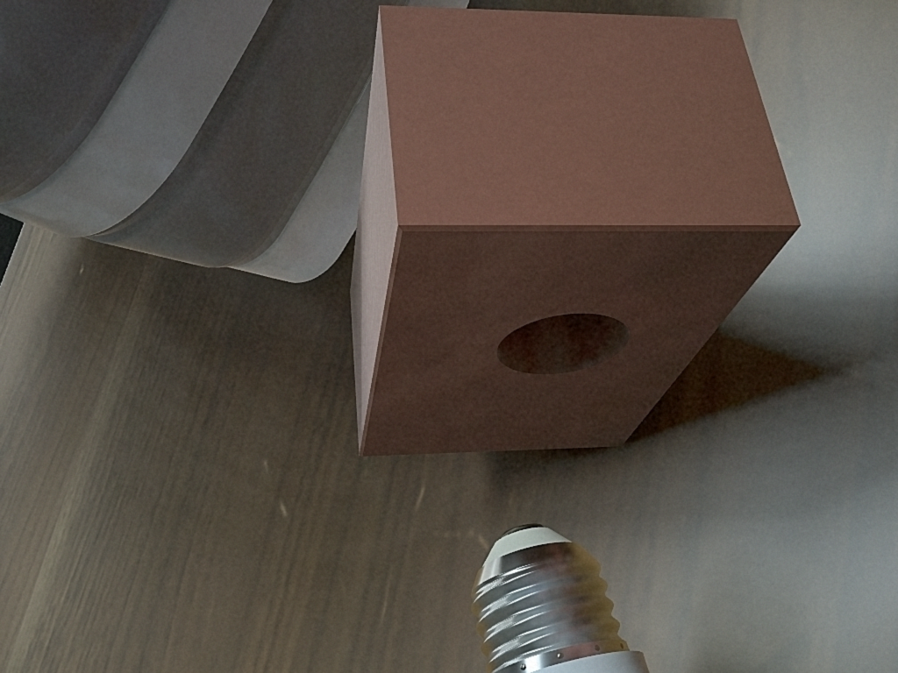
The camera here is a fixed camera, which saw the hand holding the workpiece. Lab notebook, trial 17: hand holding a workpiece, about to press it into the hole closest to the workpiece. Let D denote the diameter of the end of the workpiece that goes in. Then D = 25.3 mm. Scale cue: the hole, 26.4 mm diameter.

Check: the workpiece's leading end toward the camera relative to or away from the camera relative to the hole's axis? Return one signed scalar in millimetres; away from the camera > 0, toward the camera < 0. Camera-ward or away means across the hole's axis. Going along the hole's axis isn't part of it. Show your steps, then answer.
Leading end at [520, 528], hole at [563, 345]
Gap along the axis ≈ 33.6 mm
Pushed straight in, it lands at [499, 369]
Its miss has a component of 14.3 px away from the camera
Scale that way ≈ 2.11 px/mm
Offset = 14.3 / 2.11 = 6.8 mm
=> 6.8

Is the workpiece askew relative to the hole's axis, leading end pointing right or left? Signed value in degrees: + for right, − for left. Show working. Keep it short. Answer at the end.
Leading end at [520, 528]
20 mm back along its center line: [549, 633]
If it were straight, that would be at [534, 636]
The difference has a component of 15.2 px right
At about 5.55 px/mm, that's 15.2 / 5.55 = 2.7 mm
Its rear end leans asin(2.7 / 20) = 8° that way, so its leading end points left
=> -8

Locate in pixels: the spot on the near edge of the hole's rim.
[560, 314]

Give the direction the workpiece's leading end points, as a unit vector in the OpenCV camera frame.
[-0.23, -0.85, 0.47]

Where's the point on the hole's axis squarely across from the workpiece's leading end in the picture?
[590, 509]
